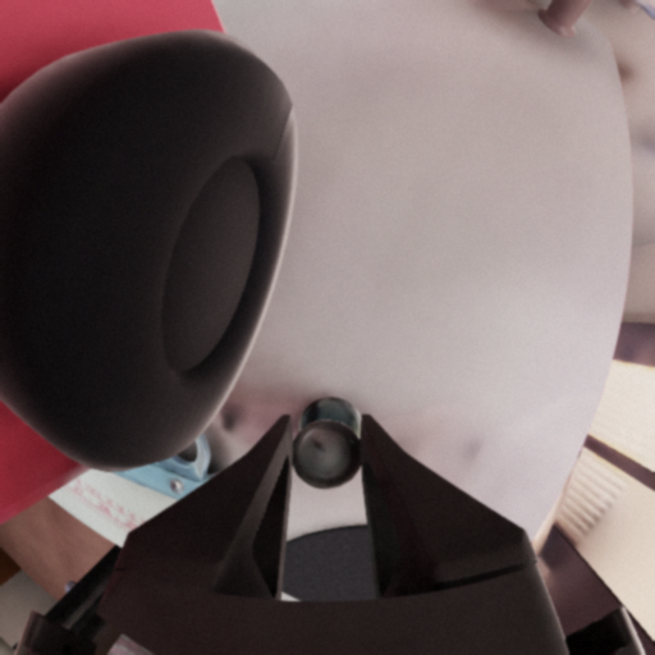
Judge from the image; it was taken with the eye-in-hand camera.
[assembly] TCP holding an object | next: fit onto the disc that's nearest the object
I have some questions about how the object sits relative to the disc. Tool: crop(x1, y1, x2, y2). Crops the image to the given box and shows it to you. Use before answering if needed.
crop(210, 360, 370, 520)
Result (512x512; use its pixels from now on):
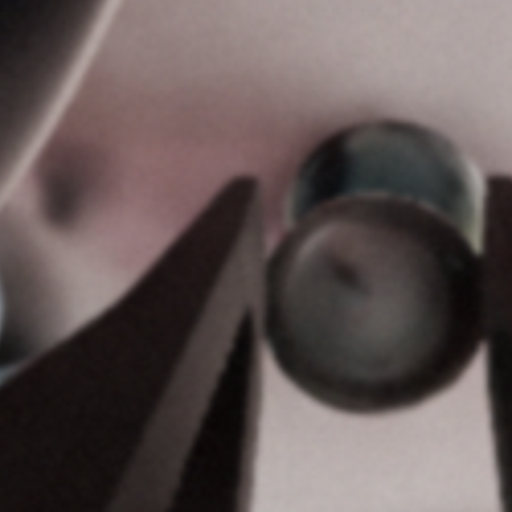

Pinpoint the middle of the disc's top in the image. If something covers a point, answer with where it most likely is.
[386, 223]

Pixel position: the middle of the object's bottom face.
[374, 305]

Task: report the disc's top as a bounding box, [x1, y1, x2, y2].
[286, 126, 489, 313]

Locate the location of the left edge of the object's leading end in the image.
[262, 288]

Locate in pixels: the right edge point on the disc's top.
[488, 236]

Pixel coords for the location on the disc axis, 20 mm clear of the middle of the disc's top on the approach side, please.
[378, 279]

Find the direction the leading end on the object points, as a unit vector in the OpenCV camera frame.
[0.01, 0.58, 0.82]

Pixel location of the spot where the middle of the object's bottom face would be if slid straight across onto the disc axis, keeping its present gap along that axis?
[373, 308]

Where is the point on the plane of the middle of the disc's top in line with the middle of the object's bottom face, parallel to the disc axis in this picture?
[387, 220]

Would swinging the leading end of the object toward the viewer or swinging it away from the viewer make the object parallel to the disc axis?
Toward

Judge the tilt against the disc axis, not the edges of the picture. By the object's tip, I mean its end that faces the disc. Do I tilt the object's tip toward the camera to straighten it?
Yes.

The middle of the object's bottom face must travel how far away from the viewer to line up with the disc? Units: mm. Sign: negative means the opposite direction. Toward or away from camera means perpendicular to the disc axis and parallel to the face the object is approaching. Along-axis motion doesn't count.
0
